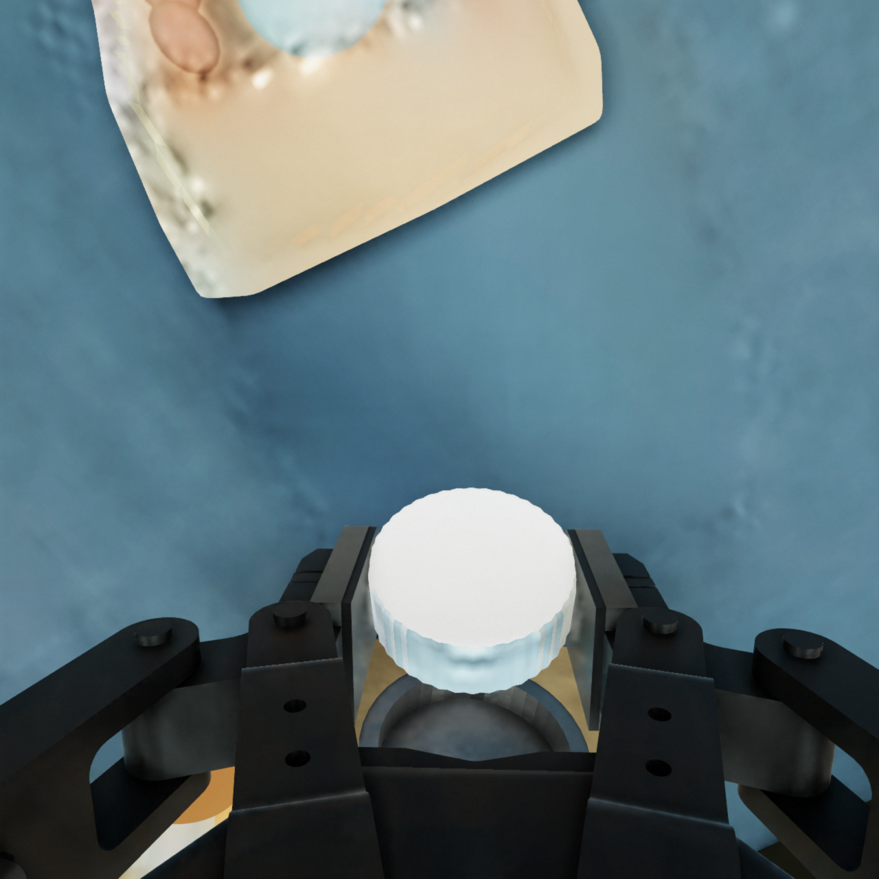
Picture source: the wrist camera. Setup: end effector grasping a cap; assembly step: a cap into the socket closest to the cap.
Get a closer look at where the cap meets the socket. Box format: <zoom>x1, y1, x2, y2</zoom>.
<zoom>140, 369, 650, 879</zoom>
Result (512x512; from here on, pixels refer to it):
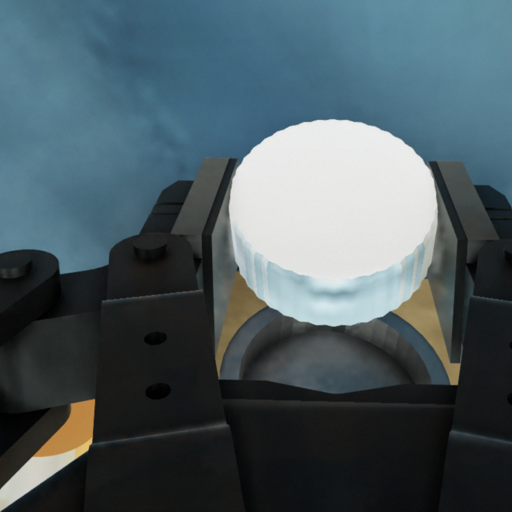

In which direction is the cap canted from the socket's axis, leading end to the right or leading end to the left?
Right

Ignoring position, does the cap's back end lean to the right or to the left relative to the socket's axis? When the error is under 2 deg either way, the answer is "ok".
Left

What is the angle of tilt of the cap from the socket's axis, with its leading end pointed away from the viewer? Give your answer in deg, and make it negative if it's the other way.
+12

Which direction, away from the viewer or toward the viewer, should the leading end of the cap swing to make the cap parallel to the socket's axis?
Toward

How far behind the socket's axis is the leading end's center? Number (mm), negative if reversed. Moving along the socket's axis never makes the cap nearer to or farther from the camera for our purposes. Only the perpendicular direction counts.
+2.5

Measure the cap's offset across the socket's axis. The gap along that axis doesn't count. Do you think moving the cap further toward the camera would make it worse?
No
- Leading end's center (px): (332, 237)
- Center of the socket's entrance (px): (336, 381)
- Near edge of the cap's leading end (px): (316, 326)
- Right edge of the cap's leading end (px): (433, 252)
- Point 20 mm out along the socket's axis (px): (349, 317)
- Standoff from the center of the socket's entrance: 38.1 mm
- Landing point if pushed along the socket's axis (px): (310, 366)
